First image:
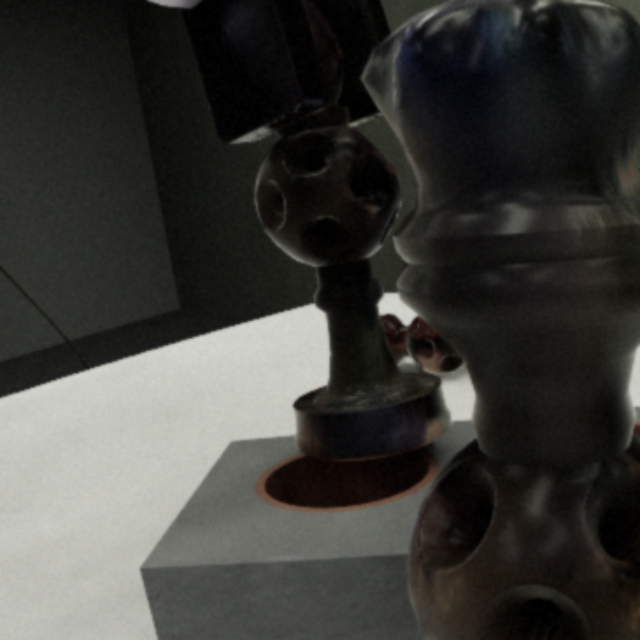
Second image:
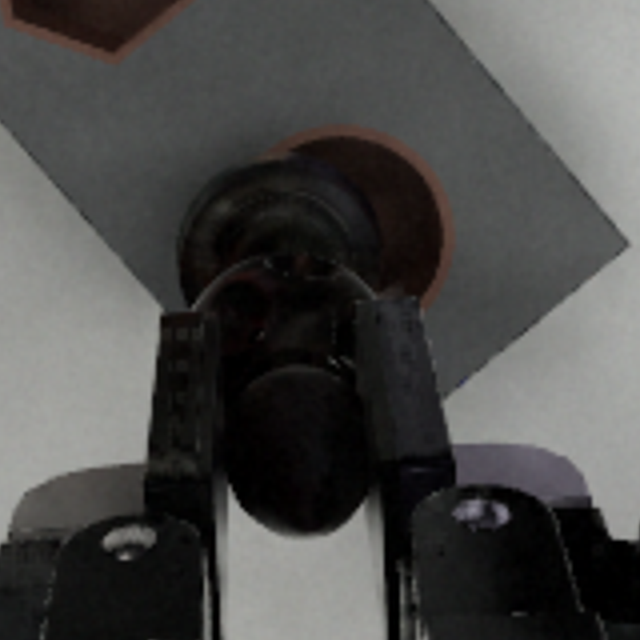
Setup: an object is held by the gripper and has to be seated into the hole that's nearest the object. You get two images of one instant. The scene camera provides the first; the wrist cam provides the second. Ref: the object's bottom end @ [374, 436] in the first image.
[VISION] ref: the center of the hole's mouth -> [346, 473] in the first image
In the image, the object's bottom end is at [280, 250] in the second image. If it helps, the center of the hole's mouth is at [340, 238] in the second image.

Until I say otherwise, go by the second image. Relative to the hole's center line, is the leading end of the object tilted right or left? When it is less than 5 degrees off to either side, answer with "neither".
neither
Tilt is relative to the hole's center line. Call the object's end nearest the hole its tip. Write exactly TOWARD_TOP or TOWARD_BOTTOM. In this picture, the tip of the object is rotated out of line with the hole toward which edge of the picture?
TOWARD_TOP
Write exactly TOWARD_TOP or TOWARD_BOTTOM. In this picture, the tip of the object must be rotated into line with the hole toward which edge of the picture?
TOWARD_BOTTOM
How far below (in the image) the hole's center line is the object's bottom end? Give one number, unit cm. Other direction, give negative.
0.1
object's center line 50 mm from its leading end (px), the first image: [325, 174]
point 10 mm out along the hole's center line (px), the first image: [339, 422]
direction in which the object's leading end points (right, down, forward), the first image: [0.21, 0.93, 0.30]
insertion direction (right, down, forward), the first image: [0.17, 0.92, 0.34]
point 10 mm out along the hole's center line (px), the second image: [342, 255]
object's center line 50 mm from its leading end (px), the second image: [284, 378]
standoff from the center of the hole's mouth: 0.4 cm
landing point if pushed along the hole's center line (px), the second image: [280, 243]
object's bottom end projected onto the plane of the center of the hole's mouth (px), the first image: [377, 457]
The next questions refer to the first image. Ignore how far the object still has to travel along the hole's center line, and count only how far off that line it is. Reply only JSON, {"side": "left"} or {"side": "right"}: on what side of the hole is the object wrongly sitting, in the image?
{"side": "right"}
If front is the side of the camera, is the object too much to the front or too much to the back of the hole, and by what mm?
Too much to the back, 7 mm.
